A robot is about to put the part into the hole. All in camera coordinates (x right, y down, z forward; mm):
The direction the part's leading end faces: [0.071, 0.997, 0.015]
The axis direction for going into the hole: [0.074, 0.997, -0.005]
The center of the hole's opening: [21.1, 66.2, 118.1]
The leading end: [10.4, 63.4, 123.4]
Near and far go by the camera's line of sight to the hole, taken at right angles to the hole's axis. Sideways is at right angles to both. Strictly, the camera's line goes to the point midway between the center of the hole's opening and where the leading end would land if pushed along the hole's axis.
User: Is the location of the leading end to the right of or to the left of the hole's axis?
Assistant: Left

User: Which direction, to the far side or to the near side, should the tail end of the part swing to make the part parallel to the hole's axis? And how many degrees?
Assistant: Far side, 1 deg

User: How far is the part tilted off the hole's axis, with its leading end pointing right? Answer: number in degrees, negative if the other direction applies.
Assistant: 0

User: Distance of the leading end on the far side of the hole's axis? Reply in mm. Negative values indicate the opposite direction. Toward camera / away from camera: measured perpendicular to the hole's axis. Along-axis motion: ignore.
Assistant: 4
